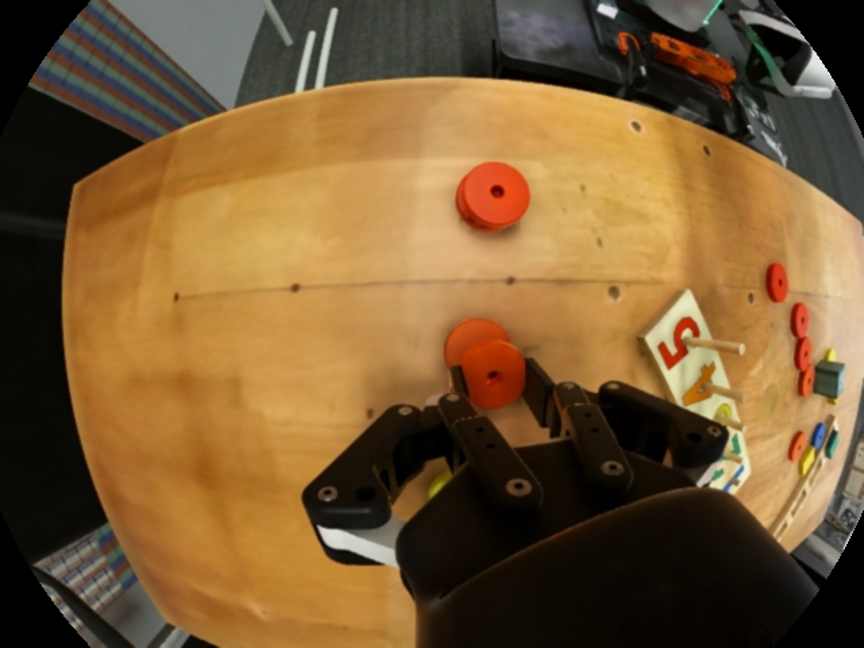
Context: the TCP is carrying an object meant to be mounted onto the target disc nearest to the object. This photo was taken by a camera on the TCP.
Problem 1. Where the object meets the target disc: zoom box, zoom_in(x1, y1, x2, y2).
zoom_in(400, 290, 550, 440)
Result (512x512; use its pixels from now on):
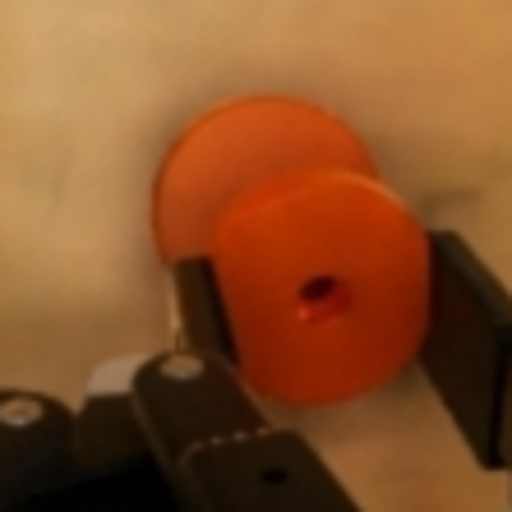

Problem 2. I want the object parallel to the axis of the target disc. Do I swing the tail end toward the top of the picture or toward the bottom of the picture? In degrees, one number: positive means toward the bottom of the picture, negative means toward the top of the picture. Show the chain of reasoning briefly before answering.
Leading end at x=312, y=279
10 mm back along its center line: x=325, y=301
If it were straight, that would be at x=324, y=292
The difference has a component of 9.7 px toward the bottom of the picture
At about 6.6 px/mm, that's 9.7 / 6.6 = 1.5 mm
Its tail end leans asin(1.5 / 10) = 9° that way, so its leading end points toward the top of the picture
Final answer: -9

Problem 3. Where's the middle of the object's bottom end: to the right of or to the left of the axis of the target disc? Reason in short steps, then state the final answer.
Leading end at x=312, y=279, target disc at x=270, y=215
Gap along the axis ≈ 5.0 mm
Pushed straight on, it lands at x=306, y=272
Its miss has a component of 37.4 px to the right
Scale that way ≈ 6.16 px/mm
Offset = 37.4 / 6.16 = 6.1 mm
Final answer: right

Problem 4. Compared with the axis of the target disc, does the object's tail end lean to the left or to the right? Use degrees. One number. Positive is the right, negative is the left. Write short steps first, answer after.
Leading end at x=312, y=279
10 mm back along its center line: x=325, y=301
If it were straight, that would be at x=324, y=292
The difference has a component of 1.3 px to the right
At about 6.62 px/mm, that's 1.3 / 6.62 = 0.2 mm
Its tail end leans asin(0.2 / 10) = 1° that way, so its leading end points to the left
Final answer: 1

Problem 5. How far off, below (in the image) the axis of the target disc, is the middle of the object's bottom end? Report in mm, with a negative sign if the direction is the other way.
9.5

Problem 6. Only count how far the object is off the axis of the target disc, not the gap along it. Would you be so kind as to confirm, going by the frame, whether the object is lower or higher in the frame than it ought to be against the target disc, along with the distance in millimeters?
Lower, 9.5 mm

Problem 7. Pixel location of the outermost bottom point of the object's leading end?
x=305, y=383

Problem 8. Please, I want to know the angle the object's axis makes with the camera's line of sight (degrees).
23

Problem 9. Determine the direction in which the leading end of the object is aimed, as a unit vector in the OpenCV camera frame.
[-0.02, -0.20, 0.98]

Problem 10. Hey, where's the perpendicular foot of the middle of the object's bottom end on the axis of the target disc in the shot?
x=275, y=219
